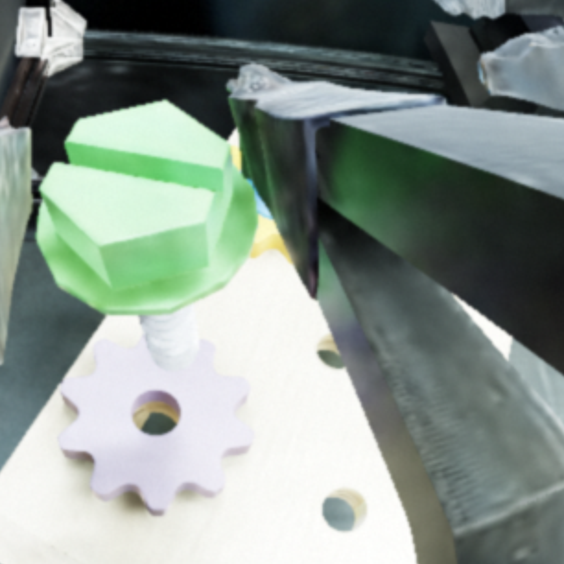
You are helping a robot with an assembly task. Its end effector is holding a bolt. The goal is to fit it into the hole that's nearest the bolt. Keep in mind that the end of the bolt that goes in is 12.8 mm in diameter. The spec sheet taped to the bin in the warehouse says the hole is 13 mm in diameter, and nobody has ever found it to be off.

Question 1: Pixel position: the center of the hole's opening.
(155, 412)
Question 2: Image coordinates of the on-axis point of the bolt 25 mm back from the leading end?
(162, 293)
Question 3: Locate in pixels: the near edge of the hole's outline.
(154, 435)
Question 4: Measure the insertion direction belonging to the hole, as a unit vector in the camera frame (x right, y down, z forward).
[-0.06, 0.64, 0.76]
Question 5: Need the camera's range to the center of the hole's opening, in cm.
16.4 cm
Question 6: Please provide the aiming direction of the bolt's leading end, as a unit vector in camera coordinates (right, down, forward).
[0.06, 0.60, 0.80]
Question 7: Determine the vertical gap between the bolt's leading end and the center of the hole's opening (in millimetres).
35
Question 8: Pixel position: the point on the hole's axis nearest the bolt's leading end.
(156, 354)
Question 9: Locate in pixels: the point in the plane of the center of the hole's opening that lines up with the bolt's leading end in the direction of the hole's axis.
(170, 407)
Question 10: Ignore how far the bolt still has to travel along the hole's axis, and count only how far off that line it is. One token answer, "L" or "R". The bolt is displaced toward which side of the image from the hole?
R
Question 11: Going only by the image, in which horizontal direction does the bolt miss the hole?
Rightward
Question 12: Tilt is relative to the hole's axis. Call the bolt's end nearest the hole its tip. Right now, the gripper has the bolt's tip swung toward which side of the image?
Right
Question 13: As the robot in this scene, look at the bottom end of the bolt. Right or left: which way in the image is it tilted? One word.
right
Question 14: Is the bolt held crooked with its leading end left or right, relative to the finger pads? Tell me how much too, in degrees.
1° right
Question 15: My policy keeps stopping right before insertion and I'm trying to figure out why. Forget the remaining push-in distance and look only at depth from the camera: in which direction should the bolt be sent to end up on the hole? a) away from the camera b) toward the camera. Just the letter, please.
b
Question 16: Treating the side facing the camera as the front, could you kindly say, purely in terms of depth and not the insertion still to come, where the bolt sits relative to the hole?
Behind it
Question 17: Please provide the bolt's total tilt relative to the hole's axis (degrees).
8
